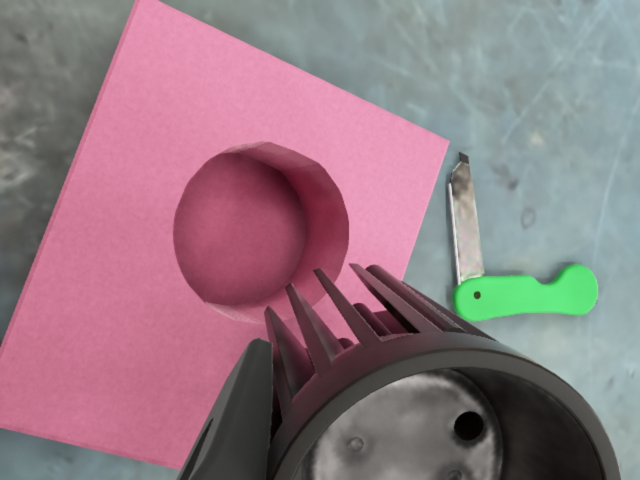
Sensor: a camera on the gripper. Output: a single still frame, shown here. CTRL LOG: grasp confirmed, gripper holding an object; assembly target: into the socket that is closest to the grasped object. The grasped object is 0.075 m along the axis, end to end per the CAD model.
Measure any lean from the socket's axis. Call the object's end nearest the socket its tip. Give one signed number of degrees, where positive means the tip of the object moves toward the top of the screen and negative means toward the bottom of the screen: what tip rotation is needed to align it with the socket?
-10

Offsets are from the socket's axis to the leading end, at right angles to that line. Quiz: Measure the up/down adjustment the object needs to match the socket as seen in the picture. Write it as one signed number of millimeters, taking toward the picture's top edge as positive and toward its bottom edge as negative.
+21 mm

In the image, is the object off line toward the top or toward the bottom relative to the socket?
Toward the bottom

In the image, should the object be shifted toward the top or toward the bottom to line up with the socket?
Toward the top

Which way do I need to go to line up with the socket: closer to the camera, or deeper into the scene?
Closer to the camera.

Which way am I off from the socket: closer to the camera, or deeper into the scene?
Deeper into the scene.

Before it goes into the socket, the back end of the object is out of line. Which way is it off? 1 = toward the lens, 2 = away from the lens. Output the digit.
1
